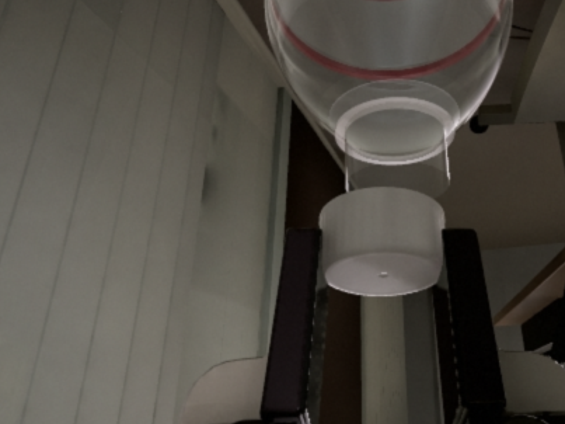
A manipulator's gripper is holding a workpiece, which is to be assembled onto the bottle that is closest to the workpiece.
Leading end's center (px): (382, 221)
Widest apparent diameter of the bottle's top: 122 px
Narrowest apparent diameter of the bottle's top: 64 px
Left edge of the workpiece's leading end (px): (319, 222)
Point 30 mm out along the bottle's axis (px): (400, 259)
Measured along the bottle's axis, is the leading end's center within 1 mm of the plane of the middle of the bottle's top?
No
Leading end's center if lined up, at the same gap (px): (398, 220)
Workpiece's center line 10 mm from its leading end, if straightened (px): (383, 264)
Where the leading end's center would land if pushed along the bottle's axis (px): (380, 137)
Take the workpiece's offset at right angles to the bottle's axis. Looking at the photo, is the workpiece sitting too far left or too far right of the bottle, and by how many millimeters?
Too far left, 3.6 mm
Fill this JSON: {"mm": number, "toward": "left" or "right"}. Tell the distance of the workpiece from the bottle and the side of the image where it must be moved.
{"mm": 3.6, "toward": "right"}
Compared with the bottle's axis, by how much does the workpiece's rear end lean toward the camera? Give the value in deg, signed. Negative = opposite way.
7.8
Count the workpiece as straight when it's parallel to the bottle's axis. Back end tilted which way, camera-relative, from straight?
Toward the camera.
